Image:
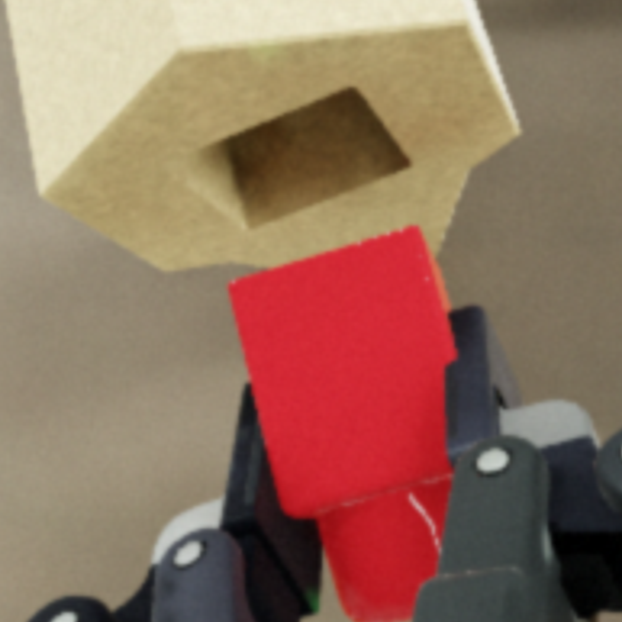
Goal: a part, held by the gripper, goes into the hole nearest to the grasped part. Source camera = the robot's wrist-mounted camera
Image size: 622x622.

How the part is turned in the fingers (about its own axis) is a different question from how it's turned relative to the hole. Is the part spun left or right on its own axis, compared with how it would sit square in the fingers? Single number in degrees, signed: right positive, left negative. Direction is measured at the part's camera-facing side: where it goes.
7
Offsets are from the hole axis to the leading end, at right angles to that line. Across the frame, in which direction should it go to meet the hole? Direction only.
left
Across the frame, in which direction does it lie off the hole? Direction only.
right
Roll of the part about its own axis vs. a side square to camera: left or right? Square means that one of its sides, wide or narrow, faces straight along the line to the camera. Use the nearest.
left
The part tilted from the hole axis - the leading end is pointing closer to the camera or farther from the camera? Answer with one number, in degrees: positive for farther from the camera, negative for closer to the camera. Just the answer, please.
-7
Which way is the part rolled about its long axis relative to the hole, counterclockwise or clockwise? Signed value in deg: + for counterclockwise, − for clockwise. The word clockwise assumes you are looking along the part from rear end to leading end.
-7
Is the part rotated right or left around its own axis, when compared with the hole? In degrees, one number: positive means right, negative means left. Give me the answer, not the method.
7
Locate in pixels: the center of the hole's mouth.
(294, 165)
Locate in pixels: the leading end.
(339, 274)
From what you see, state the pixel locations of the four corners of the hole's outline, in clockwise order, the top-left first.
(160, 164), (354, 84), (413, 166), (245, 231)
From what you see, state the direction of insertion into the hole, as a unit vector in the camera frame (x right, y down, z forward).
[-0.25, -0.90, 0.35]
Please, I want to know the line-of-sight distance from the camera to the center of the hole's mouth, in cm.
20.3 cm
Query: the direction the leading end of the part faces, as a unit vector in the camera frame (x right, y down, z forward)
[-0.25, -0.94, 0.24]
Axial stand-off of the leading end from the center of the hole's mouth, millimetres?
23.5 mm
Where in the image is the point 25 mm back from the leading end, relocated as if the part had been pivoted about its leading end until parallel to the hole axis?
(377, 414)
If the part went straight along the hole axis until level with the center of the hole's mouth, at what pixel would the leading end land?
(307, 155)
